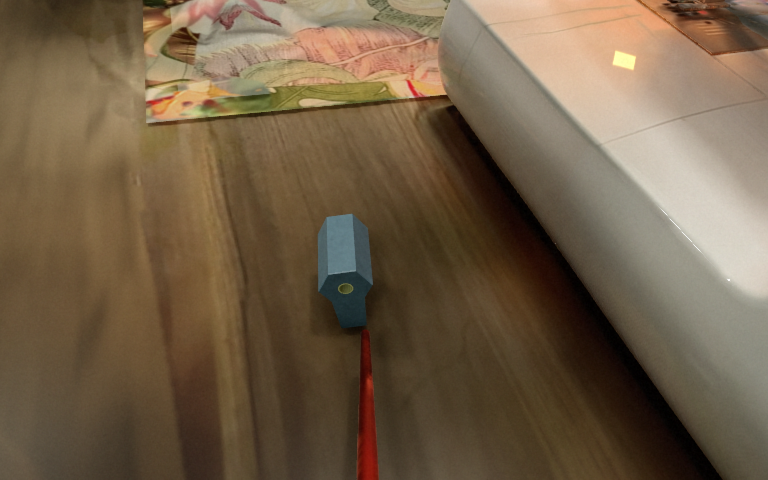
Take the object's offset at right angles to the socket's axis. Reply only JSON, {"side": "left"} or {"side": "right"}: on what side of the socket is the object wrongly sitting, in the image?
{"side": "right"}
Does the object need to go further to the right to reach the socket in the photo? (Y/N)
N
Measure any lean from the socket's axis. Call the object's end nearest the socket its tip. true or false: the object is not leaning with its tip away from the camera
false
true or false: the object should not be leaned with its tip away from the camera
true
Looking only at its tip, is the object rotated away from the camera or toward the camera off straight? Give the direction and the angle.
Away from the camera, 17.3°
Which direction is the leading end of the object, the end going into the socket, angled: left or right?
right
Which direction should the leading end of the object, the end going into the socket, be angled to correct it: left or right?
left
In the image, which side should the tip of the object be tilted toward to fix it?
Left
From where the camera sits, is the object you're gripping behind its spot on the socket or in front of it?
Behind
